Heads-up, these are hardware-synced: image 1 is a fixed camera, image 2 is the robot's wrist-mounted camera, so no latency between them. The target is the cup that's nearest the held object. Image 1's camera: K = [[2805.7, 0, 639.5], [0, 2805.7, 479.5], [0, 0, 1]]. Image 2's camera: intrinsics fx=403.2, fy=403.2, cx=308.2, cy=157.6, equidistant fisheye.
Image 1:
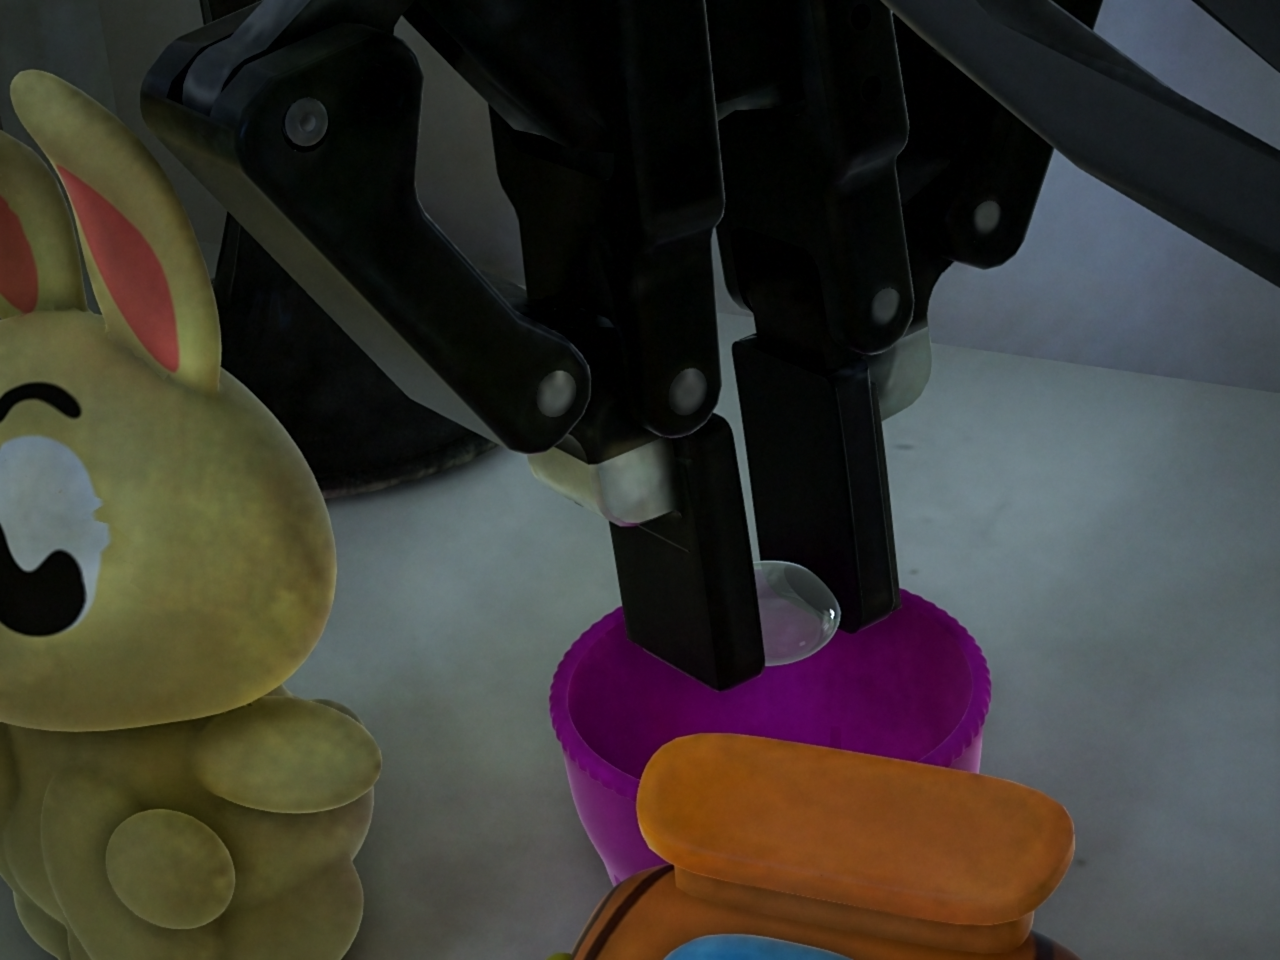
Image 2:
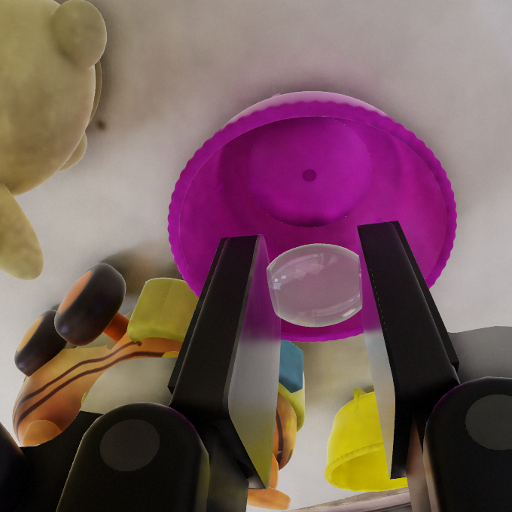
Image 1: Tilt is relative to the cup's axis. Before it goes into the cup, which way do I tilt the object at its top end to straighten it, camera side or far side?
Far side
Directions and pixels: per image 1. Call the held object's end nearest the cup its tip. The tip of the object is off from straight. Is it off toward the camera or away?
away
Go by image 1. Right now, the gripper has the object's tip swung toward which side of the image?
Left
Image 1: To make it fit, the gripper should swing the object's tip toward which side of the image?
Right
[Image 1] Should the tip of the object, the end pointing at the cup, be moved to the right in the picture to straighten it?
Yes
